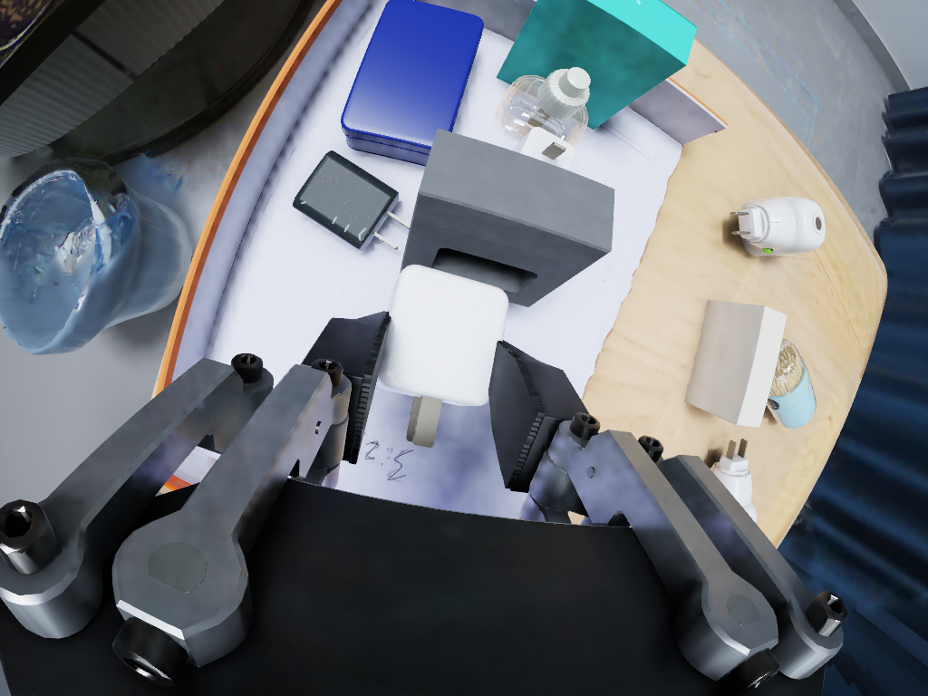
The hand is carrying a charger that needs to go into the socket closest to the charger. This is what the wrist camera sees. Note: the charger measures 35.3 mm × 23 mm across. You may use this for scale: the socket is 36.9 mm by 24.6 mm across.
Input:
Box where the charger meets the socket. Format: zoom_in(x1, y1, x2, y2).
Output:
zoom_in(240, 80, 680, 520)
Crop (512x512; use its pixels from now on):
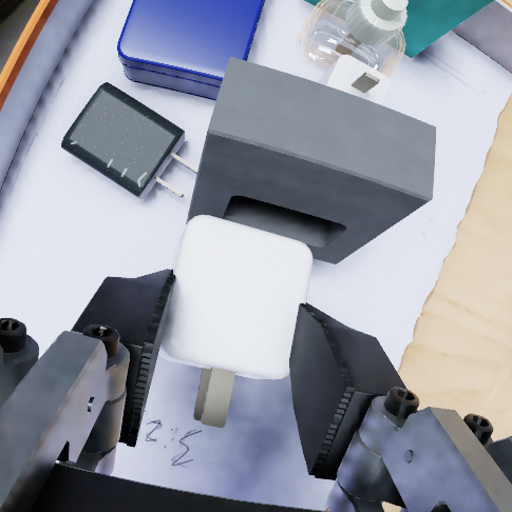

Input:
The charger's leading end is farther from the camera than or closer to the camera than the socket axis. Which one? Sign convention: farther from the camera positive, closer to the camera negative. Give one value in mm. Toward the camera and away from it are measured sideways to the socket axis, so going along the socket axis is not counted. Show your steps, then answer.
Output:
Leading end at [245, 236], socket at [282, 223]
Gap along the axis ≈ 12.5 mm
Pushed straight in, it lands at [254, 196]
Its miss has a component of 20.5 px closer to the camera
Scale that way ≈ 1.29 px/mm
Offset = 20.5 / 1.29 = 15.9 mm
Answer: -15.9

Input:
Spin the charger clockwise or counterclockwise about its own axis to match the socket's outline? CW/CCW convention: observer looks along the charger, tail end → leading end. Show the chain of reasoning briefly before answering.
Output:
Across its leading end, its midline runs from [191, 221] to [297, 251]
Matched to the socket, that would run from [190, 222] to [299, 249]
So it's rolled about 5° clockwise
Answer: counterclockwise

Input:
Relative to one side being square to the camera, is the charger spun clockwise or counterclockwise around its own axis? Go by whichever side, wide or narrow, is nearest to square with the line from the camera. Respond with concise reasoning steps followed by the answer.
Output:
Across its leading end, its midline runs from [191, 221] to [297, 251]
Square to the camera, that would run from [190, 225] to [301, 248]
So it's rolled about 12° clockwise
Answer: clockwise

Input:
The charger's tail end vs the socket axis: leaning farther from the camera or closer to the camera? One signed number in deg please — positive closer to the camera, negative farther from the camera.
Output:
-1

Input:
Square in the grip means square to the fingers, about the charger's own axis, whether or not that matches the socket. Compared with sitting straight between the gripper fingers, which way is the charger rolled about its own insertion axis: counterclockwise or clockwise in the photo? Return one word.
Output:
clockwise

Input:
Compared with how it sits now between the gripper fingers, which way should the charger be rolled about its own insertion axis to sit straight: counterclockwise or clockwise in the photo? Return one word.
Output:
counterclockwise

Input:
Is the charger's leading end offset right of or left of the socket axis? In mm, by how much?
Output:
left, 9.9 mm

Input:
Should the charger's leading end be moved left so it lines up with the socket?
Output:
no

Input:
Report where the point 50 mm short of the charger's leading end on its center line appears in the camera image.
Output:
[209, 414]

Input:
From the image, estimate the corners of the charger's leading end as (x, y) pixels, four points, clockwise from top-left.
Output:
[198, 208], [312, 241], [285, 259], [185, 232]

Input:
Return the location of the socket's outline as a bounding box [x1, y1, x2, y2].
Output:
[220, 193, 350, 248]

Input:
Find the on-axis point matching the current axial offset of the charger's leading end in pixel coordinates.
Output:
[275, 259]
